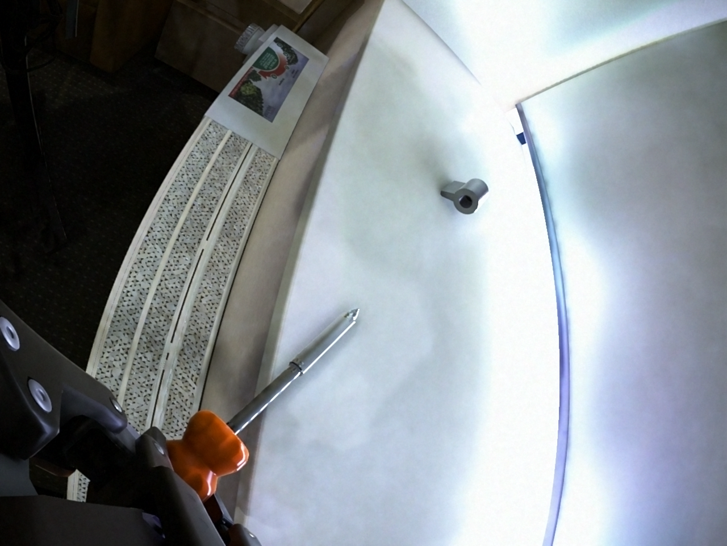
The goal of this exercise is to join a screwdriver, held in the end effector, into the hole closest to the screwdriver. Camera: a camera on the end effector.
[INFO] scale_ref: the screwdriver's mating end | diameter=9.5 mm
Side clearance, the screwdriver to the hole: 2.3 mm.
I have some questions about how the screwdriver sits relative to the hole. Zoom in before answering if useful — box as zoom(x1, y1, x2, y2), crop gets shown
zoom(290, 160, 520, 390)
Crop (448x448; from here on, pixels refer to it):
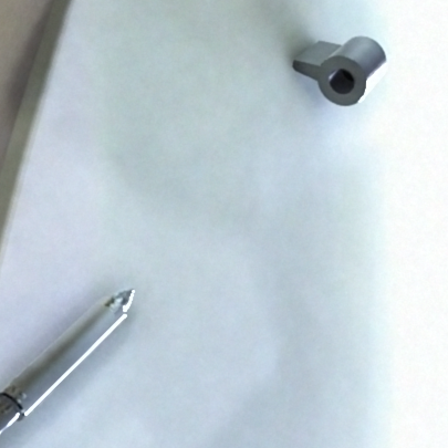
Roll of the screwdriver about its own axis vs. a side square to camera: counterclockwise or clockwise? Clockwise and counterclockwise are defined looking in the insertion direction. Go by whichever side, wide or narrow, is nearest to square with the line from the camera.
counterclockwise
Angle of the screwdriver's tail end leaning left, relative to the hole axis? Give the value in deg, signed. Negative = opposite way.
-3
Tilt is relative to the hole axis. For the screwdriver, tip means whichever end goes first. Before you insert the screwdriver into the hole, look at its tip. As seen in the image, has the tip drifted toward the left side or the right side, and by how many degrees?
The left side, 3 degrees
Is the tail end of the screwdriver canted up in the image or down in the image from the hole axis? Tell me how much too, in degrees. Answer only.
up, 5 degrees
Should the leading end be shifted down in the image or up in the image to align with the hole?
up
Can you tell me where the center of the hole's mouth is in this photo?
(341, 81)
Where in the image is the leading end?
(132, 289)
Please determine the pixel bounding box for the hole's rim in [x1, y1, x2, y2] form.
[329, 68, 354, 94]
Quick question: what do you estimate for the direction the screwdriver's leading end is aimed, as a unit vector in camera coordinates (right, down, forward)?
[0.51, -0.44, 0.74]
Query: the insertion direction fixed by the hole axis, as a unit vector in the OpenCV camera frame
[0.56, -0.49, 0.66]
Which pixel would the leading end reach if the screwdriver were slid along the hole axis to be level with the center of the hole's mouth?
(333, 90)
